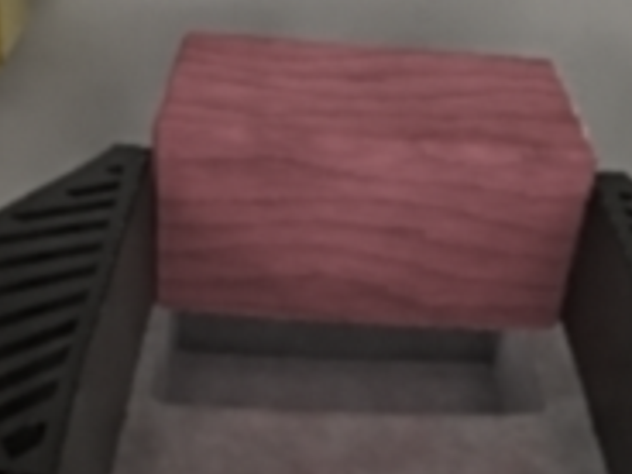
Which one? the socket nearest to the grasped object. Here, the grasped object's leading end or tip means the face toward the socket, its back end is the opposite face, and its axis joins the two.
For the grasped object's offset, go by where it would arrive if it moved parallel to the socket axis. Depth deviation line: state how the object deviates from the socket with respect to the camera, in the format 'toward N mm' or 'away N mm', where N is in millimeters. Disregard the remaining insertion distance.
away 3.9 mm
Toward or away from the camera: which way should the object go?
Toward the camera
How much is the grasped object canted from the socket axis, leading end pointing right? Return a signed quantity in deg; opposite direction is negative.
0
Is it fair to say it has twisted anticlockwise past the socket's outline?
No
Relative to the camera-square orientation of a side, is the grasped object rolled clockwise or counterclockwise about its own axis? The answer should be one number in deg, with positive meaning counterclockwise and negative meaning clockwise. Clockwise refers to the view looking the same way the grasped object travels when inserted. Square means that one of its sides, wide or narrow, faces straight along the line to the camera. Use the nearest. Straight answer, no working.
5
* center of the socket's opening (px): [347, 342]
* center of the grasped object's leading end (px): [355, 264]
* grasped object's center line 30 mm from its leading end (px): [373, 109]
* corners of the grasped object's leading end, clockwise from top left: [181, 195], [523, 218], [557, 335], [153, 313]
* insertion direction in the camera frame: [-0.11, 0.92, 0.37]
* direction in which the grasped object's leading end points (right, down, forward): [-0.10, 0.92, 0.38]
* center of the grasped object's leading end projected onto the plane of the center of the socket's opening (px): [348, 328]
